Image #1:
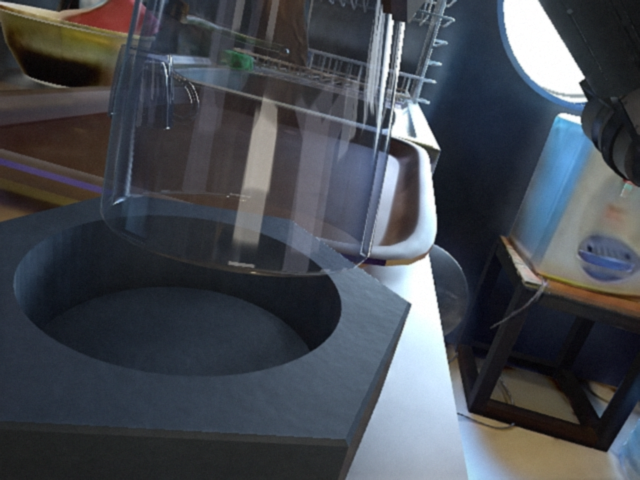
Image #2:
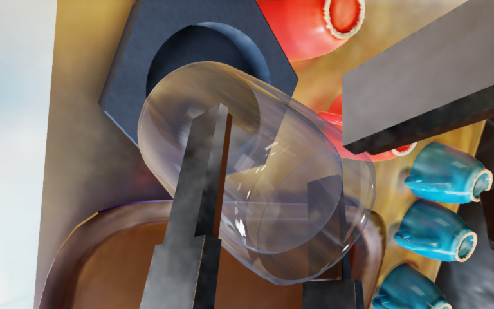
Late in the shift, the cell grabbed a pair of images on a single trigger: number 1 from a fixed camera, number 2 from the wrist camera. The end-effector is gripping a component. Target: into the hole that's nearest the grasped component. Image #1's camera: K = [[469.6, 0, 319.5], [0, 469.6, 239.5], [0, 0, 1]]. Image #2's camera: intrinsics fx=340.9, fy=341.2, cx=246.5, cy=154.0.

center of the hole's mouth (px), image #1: [194, 274]
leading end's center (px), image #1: [242, 227]
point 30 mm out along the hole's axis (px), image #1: [210, 166]
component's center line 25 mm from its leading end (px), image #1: [255, 144]
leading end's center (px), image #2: [204, 128]
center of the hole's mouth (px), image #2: [213, 93]
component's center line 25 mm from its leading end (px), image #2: [222, 142]
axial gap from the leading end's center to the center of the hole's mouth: 7.9 mm
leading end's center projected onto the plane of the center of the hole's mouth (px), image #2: [200, 126]
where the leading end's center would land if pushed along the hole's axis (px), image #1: [238, 251]

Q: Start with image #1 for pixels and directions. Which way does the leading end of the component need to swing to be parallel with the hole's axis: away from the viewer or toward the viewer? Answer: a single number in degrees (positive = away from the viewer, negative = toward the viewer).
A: 7

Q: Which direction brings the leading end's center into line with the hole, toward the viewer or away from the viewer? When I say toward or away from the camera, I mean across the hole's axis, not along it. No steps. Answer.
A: toward

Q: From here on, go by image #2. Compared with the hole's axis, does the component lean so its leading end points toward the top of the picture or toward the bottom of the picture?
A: up

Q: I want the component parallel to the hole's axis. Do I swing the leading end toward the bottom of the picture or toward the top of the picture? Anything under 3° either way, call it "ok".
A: down
